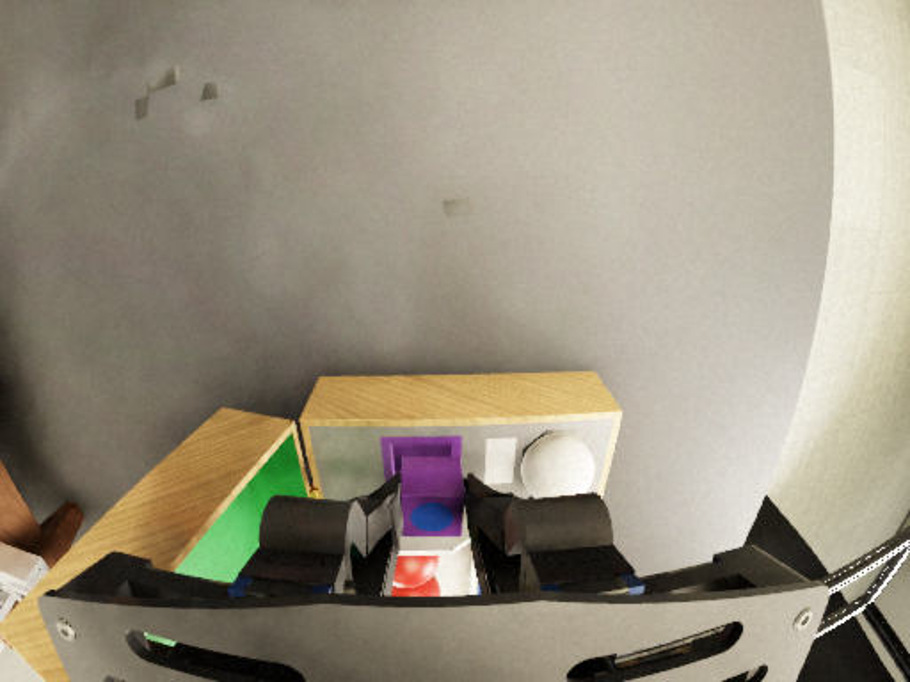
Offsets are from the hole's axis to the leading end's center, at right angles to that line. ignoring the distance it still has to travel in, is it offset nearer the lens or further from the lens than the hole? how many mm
nearer the lens, 3.0 mm

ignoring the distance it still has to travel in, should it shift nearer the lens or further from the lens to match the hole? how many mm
further from the lens, 3.0 mm

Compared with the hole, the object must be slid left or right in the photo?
Left

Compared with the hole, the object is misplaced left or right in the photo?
Right
